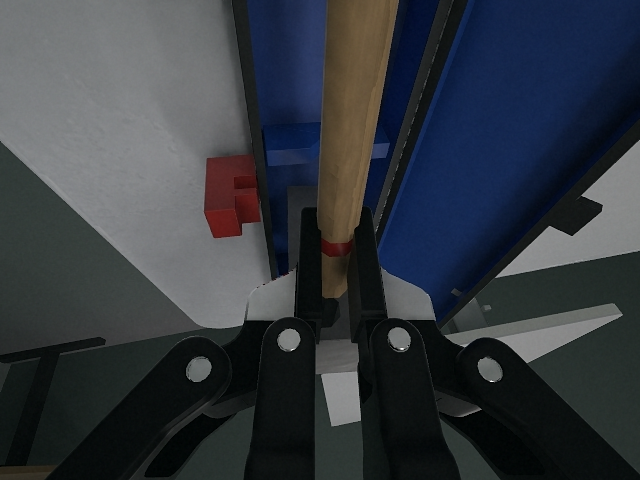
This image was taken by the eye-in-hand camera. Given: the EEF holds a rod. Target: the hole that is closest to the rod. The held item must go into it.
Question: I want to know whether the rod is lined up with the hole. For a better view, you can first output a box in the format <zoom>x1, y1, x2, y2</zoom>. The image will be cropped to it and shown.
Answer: <zoom>240, 210, 400, 370</zoom>
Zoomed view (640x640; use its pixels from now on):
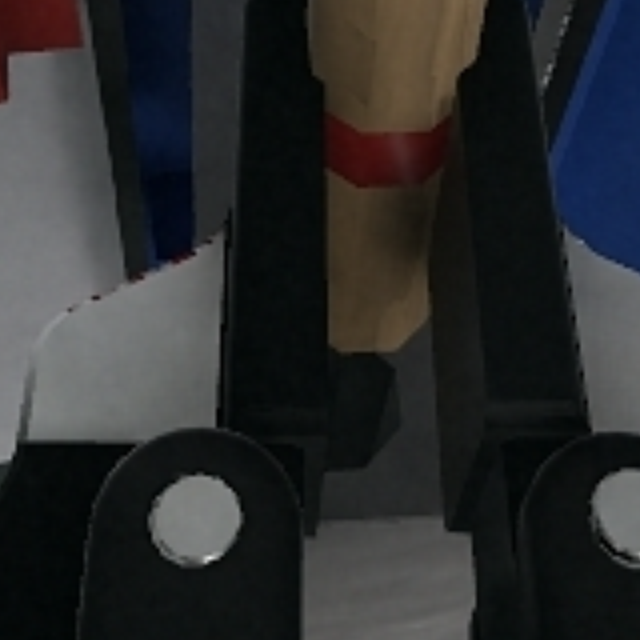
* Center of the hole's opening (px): x=326, y=399
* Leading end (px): x=361, y=302
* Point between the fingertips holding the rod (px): x=374, y=63
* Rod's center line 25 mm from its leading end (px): x=382, y=112
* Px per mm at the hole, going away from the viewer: 9.4
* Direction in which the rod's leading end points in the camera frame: [-0.04, 0.70, 0.71]
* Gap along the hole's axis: 13.4 mm
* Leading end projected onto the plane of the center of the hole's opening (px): x=348, y=363
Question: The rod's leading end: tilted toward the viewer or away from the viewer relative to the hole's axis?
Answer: Toward
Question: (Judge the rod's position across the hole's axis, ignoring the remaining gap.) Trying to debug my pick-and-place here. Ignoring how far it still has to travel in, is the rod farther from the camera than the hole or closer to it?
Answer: Farther
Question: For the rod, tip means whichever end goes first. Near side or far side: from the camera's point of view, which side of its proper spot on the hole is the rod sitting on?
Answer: Far side
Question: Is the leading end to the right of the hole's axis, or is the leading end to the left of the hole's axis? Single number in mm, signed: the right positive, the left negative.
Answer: +1.5
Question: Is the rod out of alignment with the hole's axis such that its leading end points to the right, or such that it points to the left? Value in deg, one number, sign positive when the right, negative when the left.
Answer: +3.0
